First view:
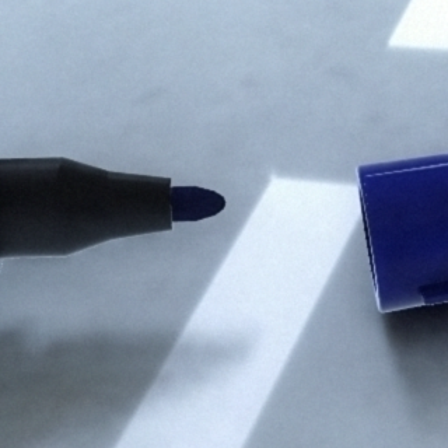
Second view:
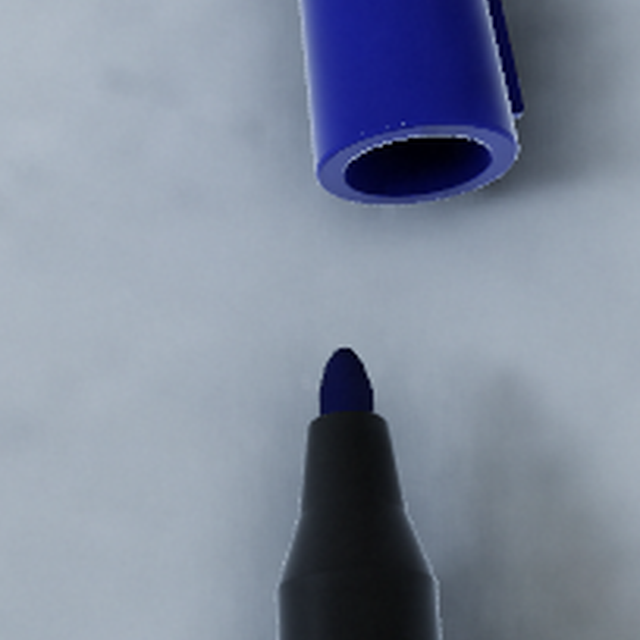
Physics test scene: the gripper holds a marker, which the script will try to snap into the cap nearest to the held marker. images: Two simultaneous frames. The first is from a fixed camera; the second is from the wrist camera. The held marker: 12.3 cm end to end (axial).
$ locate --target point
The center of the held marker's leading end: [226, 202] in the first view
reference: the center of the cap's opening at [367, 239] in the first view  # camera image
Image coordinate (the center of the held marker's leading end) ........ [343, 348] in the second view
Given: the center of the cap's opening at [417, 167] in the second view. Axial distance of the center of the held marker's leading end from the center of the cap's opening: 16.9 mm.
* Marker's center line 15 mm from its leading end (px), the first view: [110, 205]
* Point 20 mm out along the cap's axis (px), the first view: [209, 265]
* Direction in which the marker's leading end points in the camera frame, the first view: [1.00, -0.02, -0.07]
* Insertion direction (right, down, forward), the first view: [0.98, -0.16, -0.09]
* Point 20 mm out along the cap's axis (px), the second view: [449, 379]
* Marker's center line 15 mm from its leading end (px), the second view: [352, 517]
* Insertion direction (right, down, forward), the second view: [-0.11, -0.96, 0.26]
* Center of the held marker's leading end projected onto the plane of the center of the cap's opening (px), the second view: [320, 166]
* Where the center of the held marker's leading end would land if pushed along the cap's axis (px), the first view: [356, 181]
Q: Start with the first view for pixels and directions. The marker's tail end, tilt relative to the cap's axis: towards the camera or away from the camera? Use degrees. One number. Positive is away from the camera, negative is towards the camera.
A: -1
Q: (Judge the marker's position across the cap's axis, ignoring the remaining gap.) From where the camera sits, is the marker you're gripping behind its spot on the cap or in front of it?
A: Behind
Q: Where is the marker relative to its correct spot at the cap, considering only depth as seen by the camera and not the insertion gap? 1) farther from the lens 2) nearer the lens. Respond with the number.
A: 1
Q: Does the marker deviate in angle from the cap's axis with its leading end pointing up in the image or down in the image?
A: Down
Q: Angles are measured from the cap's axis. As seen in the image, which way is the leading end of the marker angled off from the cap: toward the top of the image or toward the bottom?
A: bottom
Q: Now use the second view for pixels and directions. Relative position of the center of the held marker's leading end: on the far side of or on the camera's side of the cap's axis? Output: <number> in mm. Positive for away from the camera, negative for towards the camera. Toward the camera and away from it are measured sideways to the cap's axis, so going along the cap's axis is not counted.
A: -3
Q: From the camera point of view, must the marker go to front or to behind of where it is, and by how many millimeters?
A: To behind, 3 mm
